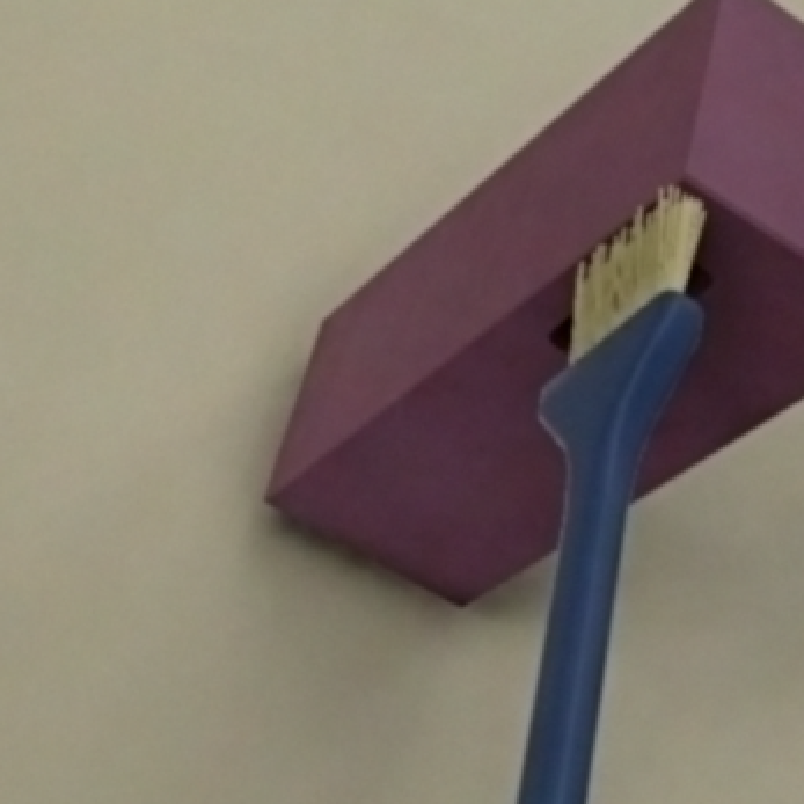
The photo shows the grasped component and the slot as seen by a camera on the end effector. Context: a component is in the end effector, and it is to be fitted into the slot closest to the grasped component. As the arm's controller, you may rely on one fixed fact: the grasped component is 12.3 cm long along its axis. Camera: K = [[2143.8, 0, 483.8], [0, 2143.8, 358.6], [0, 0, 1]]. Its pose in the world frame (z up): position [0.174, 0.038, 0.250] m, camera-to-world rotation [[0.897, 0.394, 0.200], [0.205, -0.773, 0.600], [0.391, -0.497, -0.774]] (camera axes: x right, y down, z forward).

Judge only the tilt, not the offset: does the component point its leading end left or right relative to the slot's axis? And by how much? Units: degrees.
2° left

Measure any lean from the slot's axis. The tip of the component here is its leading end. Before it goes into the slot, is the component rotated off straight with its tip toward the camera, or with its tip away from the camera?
It's rotated with its tip away from the camera.

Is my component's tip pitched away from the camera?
Yes.

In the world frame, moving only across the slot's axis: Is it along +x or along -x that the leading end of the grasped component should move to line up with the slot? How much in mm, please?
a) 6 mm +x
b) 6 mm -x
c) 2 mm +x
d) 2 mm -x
a

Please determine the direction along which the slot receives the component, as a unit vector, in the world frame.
[0.00, 1.00, 0.00]

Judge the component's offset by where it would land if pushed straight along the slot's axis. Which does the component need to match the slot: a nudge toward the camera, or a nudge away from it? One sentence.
It needs a nudge away from the camera.

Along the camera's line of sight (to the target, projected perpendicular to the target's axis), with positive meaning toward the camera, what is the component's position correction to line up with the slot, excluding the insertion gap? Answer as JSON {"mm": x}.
{"mm": -15}

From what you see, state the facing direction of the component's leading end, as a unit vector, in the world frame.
[0.00, 0.99, -0.12]

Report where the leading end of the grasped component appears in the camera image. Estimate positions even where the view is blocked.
(638, 238)

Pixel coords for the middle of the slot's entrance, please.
(628, 310)

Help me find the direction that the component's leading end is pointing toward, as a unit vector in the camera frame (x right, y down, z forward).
[0.16, -0.71, 0.69]

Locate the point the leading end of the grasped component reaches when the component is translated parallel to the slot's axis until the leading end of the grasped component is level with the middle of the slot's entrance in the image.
(642, 219)
